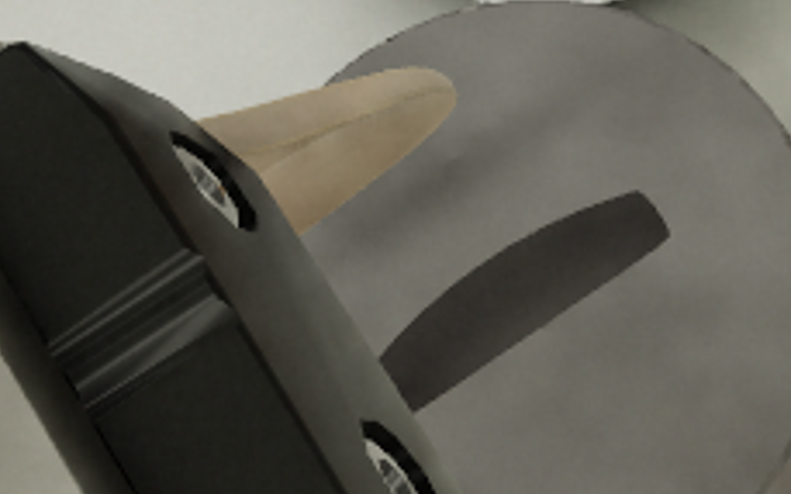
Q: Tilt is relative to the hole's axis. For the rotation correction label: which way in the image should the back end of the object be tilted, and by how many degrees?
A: Left, 2.8°
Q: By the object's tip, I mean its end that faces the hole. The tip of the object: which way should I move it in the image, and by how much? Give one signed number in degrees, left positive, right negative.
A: -2.8°
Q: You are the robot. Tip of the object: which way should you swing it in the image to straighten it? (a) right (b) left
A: a
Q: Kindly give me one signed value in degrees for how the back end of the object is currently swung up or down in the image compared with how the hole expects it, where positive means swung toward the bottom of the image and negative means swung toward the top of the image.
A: +16.0°
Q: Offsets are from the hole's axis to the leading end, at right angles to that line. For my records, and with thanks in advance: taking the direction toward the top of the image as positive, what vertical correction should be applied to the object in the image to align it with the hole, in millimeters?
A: -5.5 mm
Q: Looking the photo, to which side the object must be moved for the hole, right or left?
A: Right
